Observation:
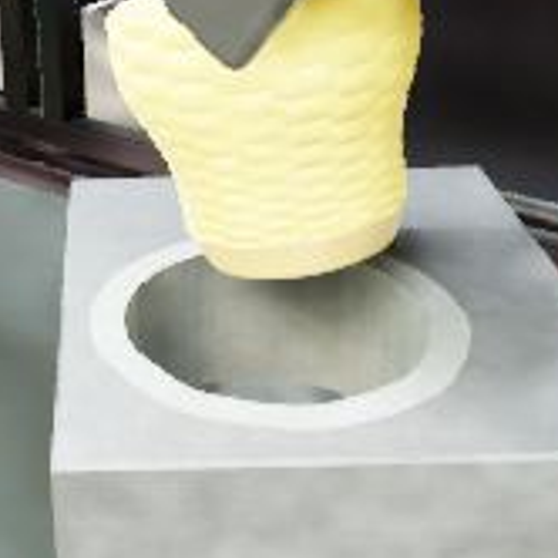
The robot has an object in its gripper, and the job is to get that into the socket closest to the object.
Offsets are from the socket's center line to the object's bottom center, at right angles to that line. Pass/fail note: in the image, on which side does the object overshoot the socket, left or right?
Right
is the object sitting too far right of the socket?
yes
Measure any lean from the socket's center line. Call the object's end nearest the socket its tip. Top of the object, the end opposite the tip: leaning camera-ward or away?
Away
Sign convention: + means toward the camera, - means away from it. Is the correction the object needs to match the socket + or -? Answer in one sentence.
The correction is +.
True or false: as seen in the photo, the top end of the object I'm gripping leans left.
True
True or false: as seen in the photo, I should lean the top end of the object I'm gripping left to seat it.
False
